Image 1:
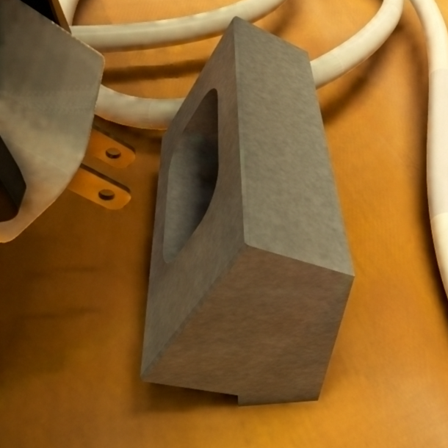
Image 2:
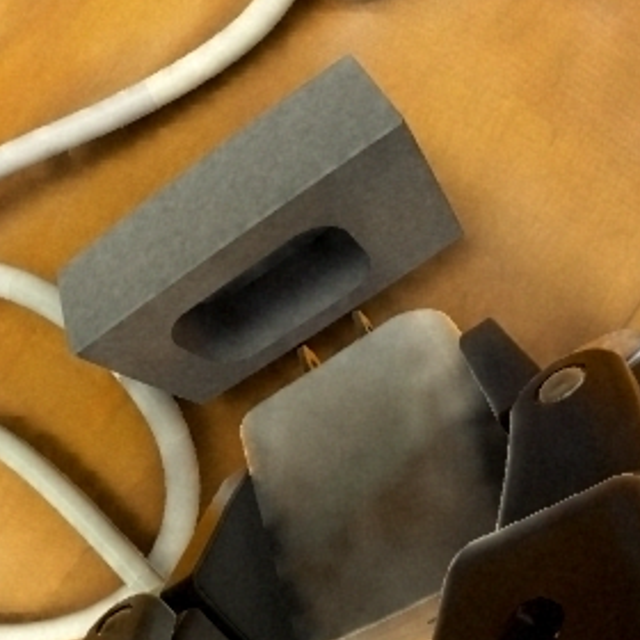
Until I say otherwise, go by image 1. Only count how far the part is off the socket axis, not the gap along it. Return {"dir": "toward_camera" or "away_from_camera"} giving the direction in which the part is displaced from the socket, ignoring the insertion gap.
{"dir": "toward_camera"}

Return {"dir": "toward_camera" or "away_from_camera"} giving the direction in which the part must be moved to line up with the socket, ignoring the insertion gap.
{"dir": "away_from_camera"}

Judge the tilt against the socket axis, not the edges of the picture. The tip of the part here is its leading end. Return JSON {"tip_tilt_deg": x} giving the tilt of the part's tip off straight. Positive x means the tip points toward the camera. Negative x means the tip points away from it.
{"tip_tilt_deg": -10}

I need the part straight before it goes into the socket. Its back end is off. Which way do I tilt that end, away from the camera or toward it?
Away from the camera.

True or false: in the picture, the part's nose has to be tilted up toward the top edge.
True

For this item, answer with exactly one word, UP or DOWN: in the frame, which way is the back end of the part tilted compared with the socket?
UP

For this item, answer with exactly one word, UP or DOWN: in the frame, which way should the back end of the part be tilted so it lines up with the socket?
DOWN

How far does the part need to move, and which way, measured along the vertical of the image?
6.4 mm toward the top

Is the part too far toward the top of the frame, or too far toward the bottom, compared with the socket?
Too far toward the bottom

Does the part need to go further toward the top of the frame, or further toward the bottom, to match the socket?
Further toward the top
